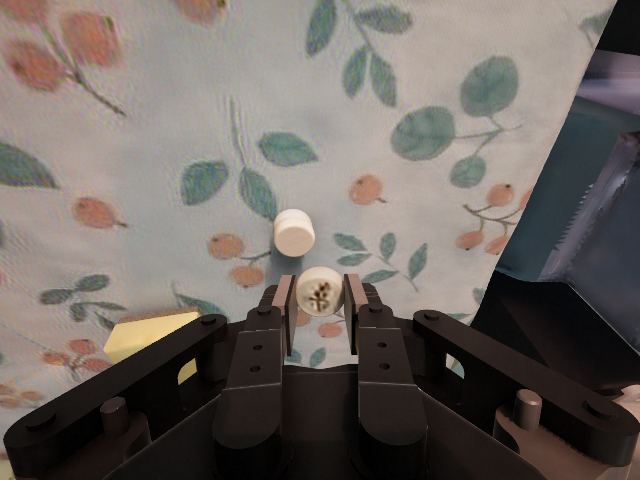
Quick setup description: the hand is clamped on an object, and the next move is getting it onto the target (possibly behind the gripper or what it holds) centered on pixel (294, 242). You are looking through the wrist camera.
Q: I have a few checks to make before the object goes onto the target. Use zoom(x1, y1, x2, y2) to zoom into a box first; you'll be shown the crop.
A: zoom(240, 180, 380, 320)
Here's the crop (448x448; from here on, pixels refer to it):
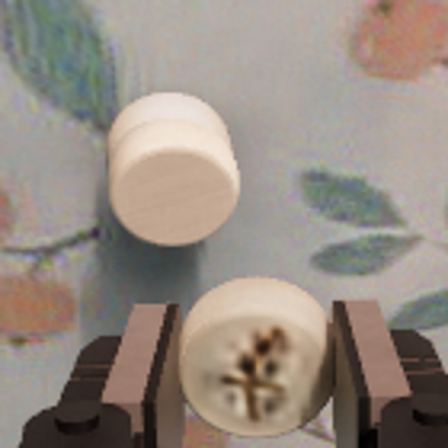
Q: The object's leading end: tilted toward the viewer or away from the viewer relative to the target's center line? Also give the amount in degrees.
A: 12.3° away
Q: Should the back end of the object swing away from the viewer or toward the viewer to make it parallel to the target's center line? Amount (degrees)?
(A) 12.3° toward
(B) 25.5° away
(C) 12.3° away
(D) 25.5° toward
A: C
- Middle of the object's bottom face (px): (257, 340)
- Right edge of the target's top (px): (238, 193)
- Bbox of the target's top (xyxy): [109, 146, 237, 248]
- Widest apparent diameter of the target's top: 128 px
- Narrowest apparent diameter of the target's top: 102 px
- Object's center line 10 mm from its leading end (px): (256, 377)
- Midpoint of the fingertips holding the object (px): (257, 378)
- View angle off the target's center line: 36.9°
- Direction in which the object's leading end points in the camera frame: [0.01, -0.42, 0.91]
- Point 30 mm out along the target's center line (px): (179, 310)
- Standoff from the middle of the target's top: 38 mm
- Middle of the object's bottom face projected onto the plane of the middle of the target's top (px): (238, 196)
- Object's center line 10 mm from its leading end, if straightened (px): (263, 387)
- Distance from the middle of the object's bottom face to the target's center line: 12 mm
